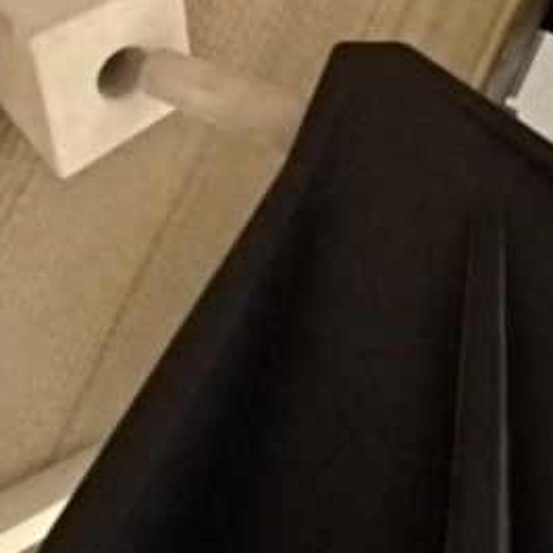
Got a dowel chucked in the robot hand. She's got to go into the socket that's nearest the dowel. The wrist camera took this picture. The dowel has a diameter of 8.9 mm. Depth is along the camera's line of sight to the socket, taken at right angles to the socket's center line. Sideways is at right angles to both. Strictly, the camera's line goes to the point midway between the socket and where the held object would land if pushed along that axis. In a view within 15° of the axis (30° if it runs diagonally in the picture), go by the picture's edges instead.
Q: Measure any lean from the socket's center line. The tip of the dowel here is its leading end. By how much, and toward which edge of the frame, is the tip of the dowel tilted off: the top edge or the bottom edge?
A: 12.9° toward the bottom edge
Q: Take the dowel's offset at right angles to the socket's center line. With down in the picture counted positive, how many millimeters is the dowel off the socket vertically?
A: -4 mm
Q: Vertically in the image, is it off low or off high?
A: High
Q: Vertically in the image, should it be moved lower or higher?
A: Lower
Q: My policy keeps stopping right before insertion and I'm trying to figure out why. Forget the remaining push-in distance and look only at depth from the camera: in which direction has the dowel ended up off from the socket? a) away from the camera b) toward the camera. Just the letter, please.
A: a
